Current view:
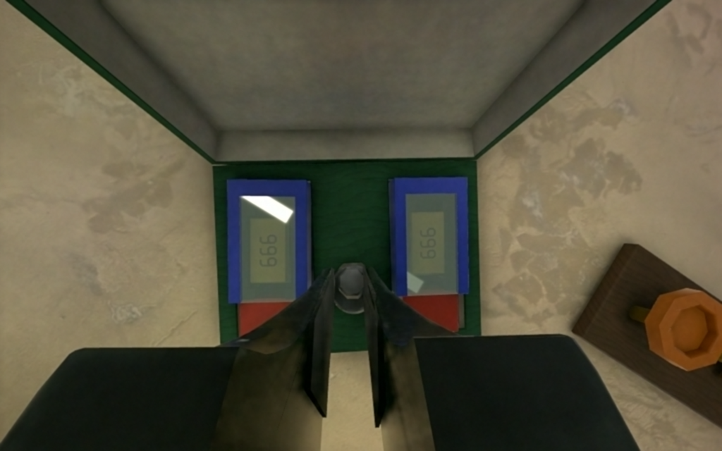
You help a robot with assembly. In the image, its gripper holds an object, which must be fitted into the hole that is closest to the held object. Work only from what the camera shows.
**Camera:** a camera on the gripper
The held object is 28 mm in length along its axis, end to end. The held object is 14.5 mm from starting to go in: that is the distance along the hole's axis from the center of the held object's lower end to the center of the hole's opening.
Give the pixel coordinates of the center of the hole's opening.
x=353, y=285
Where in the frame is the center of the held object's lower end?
x=353, y=291
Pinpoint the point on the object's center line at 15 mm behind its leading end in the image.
x=353, y=286
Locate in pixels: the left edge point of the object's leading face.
x=332, y=292
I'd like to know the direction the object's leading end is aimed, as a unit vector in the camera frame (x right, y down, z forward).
[0.01, 0.40, 0.91]
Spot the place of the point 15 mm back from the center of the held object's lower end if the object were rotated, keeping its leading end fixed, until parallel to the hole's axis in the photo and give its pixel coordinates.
x=355, y=298
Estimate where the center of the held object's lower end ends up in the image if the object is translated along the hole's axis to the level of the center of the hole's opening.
x=352, y=285
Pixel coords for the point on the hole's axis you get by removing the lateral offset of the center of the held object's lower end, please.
x=354, y=291
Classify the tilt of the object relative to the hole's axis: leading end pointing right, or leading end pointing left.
right
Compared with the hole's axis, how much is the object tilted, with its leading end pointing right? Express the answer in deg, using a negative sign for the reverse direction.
4
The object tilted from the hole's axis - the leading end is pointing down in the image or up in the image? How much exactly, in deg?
25° down
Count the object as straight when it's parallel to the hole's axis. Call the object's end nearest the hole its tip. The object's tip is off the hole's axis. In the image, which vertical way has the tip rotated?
Down
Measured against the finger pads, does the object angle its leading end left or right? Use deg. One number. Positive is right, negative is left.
0
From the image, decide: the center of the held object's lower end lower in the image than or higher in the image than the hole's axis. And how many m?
0.0002 m lower
